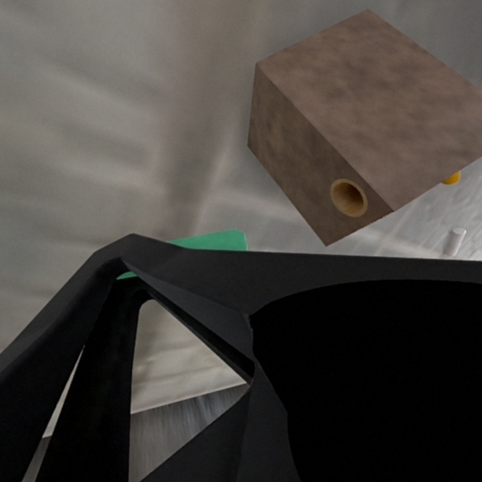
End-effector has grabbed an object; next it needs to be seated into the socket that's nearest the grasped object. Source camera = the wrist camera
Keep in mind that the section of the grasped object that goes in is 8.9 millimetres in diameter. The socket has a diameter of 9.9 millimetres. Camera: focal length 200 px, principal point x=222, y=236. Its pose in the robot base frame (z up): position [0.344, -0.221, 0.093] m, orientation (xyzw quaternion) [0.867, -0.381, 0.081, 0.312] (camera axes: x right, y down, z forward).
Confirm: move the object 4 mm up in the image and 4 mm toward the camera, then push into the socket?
No. That move goes the wrong way. Swing the object's back end 21.1° down in the image and 15.8° toward the camera, pivoting on its leading end. Shift the object 4 mm down in the image and 4 mm toward the camera. Then push it straight in.
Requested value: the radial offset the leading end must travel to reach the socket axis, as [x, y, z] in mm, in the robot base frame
[-0.1, -0.3, 5.9]
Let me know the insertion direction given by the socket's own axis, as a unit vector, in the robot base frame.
[0.94, -0.33, 0.00]
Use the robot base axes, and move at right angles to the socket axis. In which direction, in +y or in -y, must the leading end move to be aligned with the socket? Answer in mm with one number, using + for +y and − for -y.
0
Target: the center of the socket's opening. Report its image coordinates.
x=347, y=198
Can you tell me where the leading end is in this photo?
x=245, y=241
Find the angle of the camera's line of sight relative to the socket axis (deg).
51.8°
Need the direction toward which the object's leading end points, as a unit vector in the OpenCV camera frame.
[0.96, -0.18, -0.20]
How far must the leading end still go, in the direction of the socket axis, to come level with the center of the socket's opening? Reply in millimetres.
31 mm
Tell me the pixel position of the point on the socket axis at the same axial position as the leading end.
x=256, y=253
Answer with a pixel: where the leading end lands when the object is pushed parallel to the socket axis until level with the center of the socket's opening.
x=330, y=191
